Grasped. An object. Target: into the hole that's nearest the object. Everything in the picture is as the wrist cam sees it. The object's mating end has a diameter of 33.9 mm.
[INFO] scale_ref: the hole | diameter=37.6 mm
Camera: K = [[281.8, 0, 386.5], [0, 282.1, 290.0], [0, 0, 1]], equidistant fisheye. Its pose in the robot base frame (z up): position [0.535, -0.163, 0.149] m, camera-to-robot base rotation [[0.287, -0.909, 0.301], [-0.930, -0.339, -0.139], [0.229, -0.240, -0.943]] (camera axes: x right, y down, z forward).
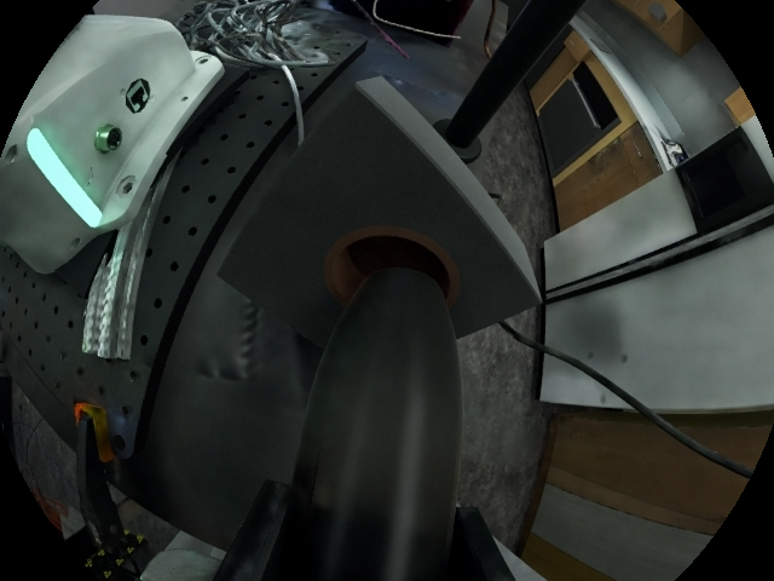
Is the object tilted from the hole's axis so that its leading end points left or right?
Left
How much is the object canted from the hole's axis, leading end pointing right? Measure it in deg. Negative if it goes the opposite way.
-2
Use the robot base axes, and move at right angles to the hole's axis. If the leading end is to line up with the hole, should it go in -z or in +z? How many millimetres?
-z, 1 mm
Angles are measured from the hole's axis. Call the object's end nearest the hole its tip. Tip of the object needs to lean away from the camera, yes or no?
Yes
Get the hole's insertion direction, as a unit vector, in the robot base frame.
[0.90, 0.00, -0.44]
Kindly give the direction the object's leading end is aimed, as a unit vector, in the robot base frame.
[0.95, 0.07, -0.30]
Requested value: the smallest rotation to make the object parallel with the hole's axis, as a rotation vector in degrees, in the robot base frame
[-2, 8, -4]
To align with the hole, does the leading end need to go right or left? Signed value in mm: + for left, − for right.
+4
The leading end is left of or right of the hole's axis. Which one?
Right
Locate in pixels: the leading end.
[402, 290]
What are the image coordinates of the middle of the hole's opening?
[390, 284]
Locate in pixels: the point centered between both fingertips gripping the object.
[365, 523]
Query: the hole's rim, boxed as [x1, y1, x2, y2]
[332, 235, 449, 321]
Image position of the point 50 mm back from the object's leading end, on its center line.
[377, 460]
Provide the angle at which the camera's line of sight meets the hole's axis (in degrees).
45°
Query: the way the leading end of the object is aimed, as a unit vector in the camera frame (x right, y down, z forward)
[0.14, -0.81, 0.56]
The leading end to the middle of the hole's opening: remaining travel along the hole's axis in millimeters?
2 mm
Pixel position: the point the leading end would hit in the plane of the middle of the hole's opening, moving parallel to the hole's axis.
[402, 286]
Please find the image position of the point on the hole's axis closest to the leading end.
[389, 288]
